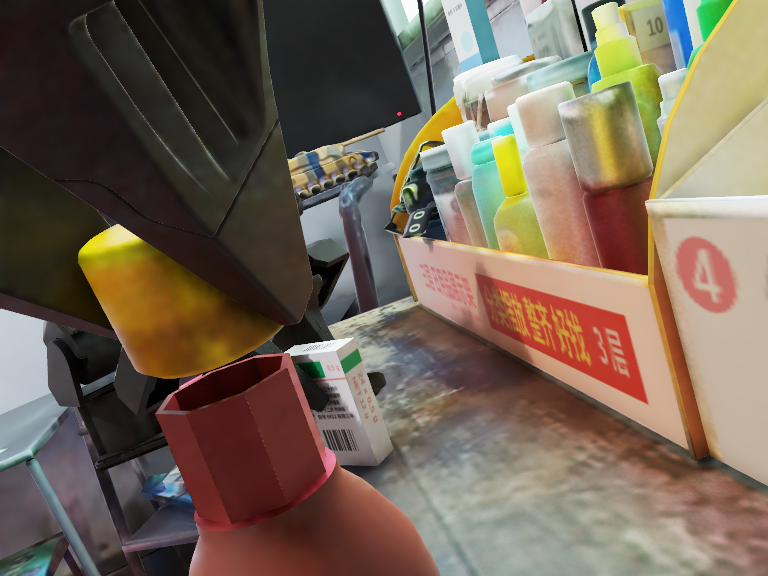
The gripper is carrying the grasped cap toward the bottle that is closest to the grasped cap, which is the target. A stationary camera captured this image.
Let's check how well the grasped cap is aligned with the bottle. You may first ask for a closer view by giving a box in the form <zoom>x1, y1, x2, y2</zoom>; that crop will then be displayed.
<zoom>110, 210, 410, 510</zoom>
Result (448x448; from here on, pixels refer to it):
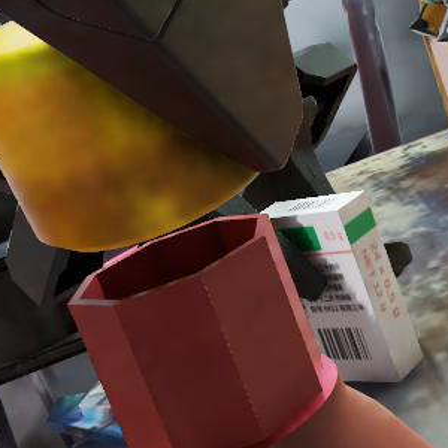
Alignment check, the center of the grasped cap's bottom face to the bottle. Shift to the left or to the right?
left
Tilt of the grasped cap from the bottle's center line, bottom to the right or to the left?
right
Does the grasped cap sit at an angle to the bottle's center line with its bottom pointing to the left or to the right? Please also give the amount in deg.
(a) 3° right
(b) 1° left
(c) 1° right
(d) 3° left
a
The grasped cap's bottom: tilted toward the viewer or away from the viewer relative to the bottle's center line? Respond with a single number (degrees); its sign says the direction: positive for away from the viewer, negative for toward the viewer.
10
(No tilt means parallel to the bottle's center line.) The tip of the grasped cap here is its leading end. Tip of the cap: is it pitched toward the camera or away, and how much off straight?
Away, 10°
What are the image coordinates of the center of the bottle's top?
(172, 256)
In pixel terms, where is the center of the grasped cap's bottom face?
(165, 188)
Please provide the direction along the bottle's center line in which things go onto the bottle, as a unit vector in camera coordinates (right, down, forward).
[0.31, 0.93, 0.19]
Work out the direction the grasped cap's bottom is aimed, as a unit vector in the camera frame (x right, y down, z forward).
[0.30, 0.88, 0.36]
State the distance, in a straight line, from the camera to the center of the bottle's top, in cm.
13.3 cm
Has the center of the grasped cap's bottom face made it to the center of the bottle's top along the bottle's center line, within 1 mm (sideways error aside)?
no
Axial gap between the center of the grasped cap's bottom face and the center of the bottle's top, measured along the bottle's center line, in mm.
9.0 mm
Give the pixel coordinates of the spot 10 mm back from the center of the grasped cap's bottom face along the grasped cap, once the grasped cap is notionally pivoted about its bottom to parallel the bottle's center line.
(137, 119)
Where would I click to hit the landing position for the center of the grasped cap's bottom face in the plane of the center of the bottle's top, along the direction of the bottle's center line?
(188, 248)
